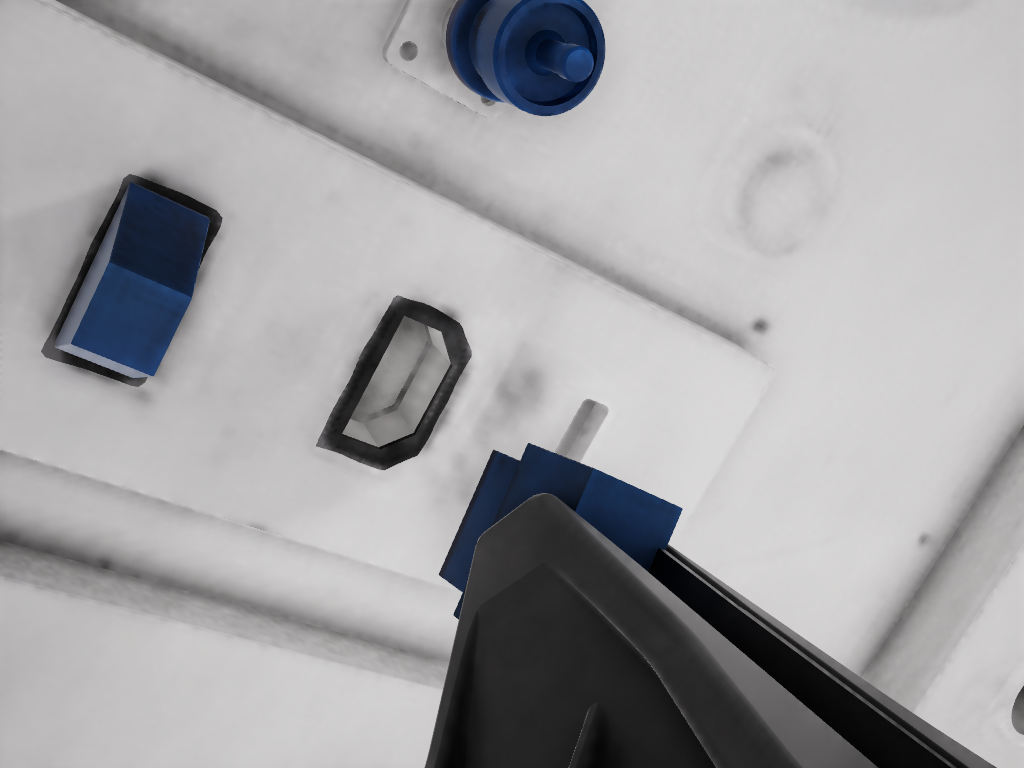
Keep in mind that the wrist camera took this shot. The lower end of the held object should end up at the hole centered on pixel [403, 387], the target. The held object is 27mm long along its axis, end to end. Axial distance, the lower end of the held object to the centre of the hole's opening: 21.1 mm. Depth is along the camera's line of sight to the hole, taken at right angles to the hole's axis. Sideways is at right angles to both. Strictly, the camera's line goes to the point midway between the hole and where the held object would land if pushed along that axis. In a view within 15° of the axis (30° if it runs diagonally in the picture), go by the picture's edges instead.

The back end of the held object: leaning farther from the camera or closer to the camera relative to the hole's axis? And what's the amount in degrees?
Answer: 10° closer
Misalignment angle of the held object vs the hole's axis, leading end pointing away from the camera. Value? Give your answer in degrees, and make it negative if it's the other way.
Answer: 10
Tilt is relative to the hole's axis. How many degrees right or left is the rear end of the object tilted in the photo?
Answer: 11° right.
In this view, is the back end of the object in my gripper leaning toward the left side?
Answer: No
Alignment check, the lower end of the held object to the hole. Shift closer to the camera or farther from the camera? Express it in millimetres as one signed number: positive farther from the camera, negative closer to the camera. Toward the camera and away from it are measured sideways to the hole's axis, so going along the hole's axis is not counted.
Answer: -11.0
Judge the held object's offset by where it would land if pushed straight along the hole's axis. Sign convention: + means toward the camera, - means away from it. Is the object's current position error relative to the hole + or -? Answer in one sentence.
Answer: The error is -.
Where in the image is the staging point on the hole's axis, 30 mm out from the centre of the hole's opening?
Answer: (481, 489)
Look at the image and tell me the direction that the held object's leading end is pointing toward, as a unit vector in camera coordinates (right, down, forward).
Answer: [-0.42, -0.13, 0.90]
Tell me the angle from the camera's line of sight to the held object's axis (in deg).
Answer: 28
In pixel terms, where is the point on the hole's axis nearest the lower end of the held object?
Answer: (455, 455)
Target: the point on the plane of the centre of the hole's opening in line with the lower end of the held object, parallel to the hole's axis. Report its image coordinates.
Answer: (438, 449)
